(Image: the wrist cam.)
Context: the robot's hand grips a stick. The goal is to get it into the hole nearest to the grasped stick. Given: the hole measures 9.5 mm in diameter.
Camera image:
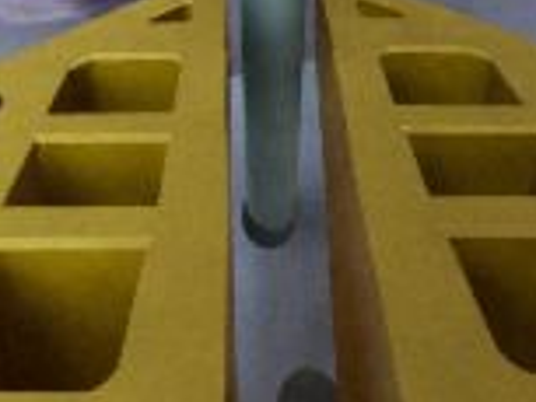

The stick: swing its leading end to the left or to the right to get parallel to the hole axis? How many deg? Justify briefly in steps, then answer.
Leading end at [271, 202]
50 mm back along its center line: [273, 25]
If it were straight, that would be at [264, 1]
The difference has a component of 7.4 px to the right
At about 7.87 px/mm, that's 7.4 / 7.87 = 0.9 mm
Its back end leans asin(0.9 / 50) = 1° that way, so its leading end points to the left
Final answer: 1° right
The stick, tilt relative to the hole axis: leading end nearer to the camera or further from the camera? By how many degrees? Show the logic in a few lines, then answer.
If it were straight, the stick would be seen about 25° from end-on
It's seen about 21° from end-on
Its back end leans 25 - 21 = 4° nearer to the camera, so its leading end points further from the camera
Final answer: 4° further
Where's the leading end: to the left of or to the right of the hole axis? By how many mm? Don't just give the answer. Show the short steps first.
Leading end at [271, 202], hole at [268, 216]
Gap along the axis ≈ 8.9 mm
Pushed straight in, it lands at [272, 229]
Its miss has a component of 3.2 px to the right
Scale that way ≈ 5.83 px/mm
Offset = 3.2 / 5.83 = 0.5 mm
Final answer: 0.5 mm right
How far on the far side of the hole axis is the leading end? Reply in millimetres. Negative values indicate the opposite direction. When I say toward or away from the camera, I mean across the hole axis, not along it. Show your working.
Leading end at [271, 202], hole at [268, 216]
Gap along the axis ≈ 8.9 mm
Pushed straight in, it lands at [272, 229]
Its miss has a component of 12.1 px nearer to the camera
Scale that way ≈ 6.55 px/mm
Offset = 12.1 / 6.55 = 1.8 mm
Final answer: -1.8
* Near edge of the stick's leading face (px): [272, 230]
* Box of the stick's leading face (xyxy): [246, 175, 295, 230]
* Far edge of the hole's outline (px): [267, 186]
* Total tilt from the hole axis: 4°
